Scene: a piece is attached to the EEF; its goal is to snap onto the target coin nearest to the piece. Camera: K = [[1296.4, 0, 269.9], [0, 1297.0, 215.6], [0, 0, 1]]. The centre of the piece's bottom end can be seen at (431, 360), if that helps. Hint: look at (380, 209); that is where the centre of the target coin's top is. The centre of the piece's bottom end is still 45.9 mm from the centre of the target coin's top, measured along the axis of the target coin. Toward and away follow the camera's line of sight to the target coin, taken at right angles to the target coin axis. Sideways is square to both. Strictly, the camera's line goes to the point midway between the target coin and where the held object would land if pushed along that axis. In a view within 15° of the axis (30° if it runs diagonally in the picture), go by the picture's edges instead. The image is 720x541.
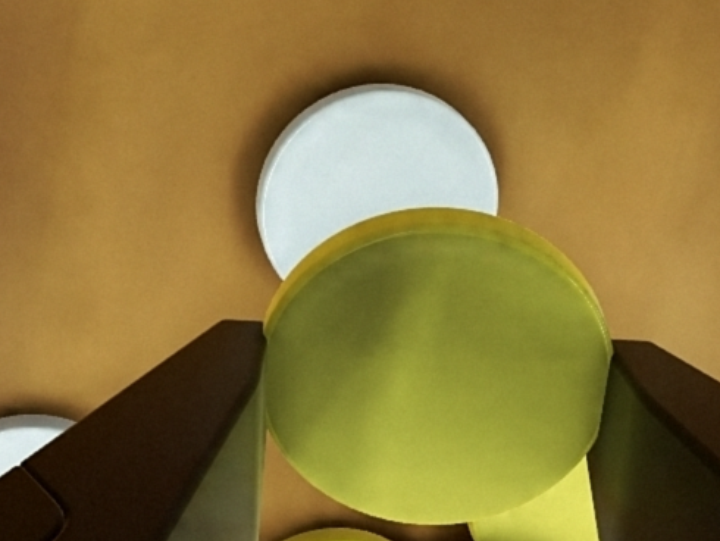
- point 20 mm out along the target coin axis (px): (420, 272)
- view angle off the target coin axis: 22 degrees
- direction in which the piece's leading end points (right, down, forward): [0.06, -0.44, 0.90]
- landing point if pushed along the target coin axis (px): (336, 189)
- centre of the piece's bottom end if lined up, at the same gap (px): (491, 386)
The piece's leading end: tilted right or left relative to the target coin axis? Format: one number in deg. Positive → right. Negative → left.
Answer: 13
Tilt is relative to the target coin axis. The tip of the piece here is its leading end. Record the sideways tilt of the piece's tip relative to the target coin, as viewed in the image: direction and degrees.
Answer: Right, 13°
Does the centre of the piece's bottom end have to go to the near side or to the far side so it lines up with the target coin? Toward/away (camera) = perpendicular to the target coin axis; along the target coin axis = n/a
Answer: far side
